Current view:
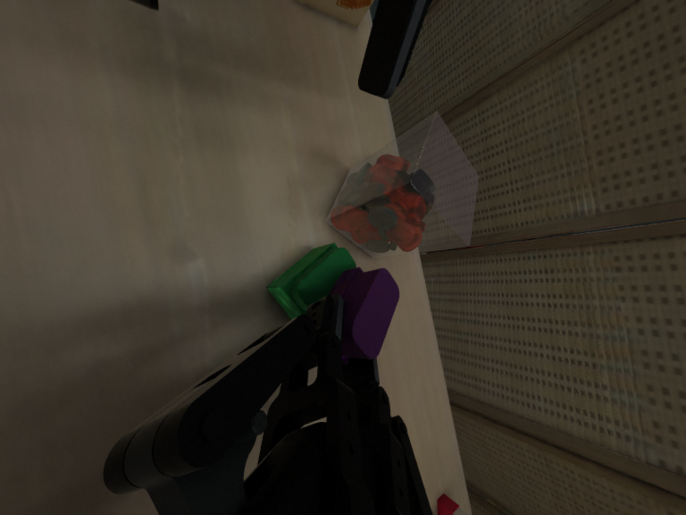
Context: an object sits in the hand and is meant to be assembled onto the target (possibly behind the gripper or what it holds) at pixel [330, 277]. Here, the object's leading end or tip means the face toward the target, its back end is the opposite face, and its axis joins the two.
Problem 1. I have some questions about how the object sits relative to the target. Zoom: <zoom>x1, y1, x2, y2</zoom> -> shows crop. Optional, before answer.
<zoom>250, 240, 500, 490</zoom>
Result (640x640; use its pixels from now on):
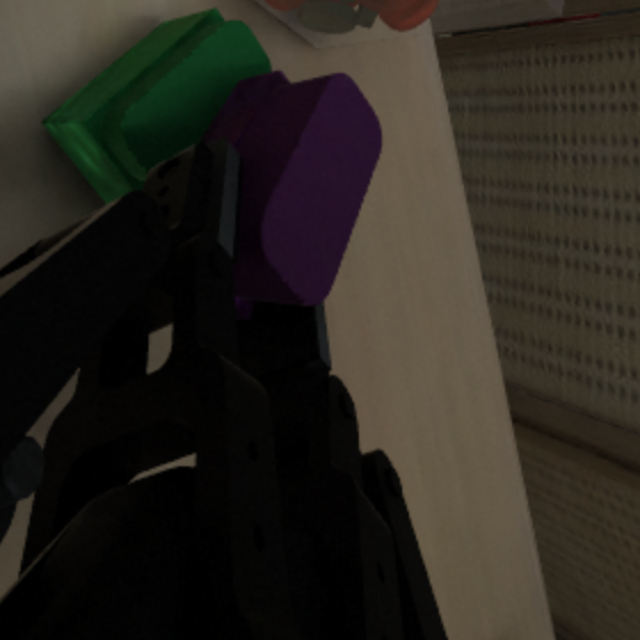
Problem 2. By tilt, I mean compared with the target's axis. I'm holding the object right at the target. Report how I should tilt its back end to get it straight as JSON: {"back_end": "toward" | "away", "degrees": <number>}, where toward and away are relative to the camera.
{"back_end": "toward", "degrees": 9}
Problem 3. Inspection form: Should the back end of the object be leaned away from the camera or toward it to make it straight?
The back end should be leaned 9° toward the camera.
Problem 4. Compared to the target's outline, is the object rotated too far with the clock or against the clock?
against
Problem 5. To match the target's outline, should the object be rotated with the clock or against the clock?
with
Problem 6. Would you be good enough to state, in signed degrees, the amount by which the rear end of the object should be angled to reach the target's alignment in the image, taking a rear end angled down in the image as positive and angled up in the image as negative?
+9°
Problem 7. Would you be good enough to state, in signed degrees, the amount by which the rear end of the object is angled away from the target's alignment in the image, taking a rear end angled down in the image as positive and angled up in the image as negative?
-9°
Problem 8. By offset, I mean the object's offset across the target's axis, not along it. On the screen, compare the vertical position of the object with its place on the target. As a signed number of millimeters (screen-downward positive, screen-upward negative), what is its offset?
+26.2 mm
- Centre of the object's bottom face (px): (222, 186)
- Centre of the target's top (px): (204, 97)
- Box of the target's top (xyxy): [123, 19, 271, 183]
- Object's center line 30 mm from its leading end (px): (302, 179)
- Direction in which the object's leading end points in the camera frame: [-0.71, 0.23, 0.67]
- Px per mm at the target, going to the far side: 2.7
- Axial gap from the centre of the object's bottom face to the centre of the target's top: 8.1 mm
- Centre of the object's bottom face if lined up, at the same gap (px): (219, 96)
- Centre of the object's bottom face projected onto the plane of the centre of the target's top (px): (207, 183)
